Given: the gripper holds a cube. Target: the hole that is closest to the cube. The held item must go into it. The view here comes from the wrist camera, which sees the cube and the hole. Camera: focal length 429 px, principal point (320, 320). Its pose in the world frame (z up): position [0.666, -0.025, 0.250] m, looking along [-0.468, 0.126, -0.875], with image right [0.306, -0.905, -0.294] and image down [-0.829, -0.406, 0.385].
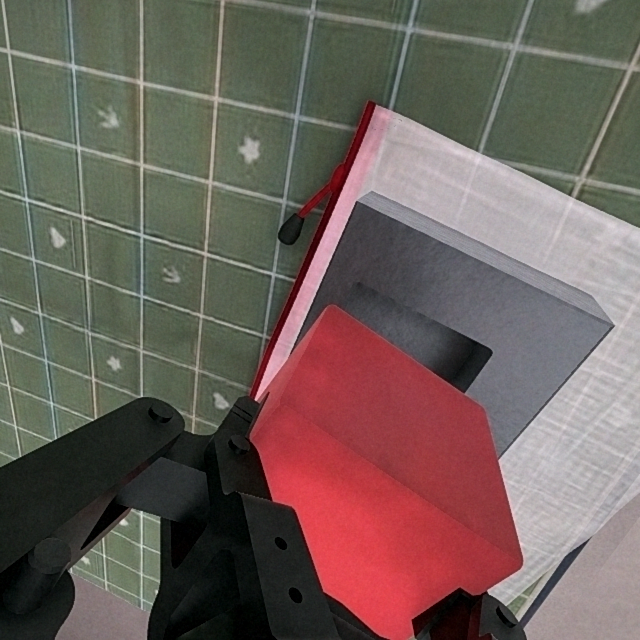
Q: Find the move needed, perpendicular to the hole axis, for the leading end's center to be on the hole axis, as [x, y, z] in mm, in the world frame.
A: [-11.5, -9.6, 0.0]

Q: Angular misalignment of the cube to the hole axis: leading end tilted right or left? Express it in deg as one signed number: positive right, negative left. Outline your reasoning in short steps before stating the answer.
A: Leading end at (356, 413)
50 mm back along its center line: (336, 510)
If it were straight, that would be at (320, 506)
The difference has a component of 15.8 px right
At about 3.32 px/mm, that's 15.8 / 3.32 = 4.8 mm
Its back end leans asin(4.8 / 50) = 6° that way, so its leading end points left
So: -6

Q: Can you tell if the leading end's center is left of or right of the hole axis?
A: Left

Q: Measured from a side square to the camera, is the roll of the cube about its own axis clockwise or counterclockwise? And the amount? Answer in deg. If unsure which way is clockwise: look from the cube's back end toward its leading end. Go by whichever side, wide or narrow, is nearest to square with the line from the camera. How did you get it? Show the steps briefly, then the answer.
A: Across its leading end, its midline runs from (283, 364) to (427, 460)
Square to the camera, that would run from (272, 393) to (444, 433)
So it's rolled about 25° clockwise
So: Clockwise, 25°

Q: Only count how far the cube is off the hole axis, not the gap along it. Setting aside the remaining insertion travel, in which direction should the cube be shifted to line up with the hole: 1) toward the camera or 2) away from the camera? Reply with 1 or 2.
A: 2

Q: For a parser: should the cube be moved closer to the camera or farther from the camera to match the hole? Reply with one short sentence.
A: It should be moved farther from the camera.

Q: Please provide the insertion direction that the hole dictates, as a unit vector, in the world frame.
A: [0.00, 0.00, -1.00]

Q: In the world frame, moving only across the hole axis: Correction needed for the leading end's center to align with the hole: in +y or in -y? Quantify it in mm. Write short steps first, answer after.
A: Move right ≈ 8.4 mm, along [0.10, -0.99, 0.00]
Move away from the camera ≈ 12.4 mm, along [-0.99, -0.10, 0.00]
y: 8.4 × -0.99 + 12.4 × -0.1 = -9.6 mm
So: -y, 9.6 mm

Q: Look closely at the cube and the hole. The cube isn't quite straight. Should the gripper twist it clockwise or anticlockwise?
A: anticlockwise

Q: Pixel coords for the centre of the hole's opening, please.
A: (390, 371)

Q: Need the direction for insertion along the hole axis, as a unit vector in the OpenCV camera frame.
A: [0.29, -0.39, 0.87]

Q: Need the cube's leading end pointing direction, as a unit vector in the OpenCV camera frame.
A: [0.20, -0.40, 0.90]

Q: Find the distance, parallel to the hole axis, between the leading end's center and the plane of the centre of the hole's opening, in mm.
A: 61.5 mm

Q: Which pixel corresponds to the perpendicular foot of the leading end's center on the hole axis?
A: (368, 443)

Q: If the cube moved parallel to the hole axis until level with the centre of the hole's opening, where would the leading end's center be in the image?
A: (381, 346)
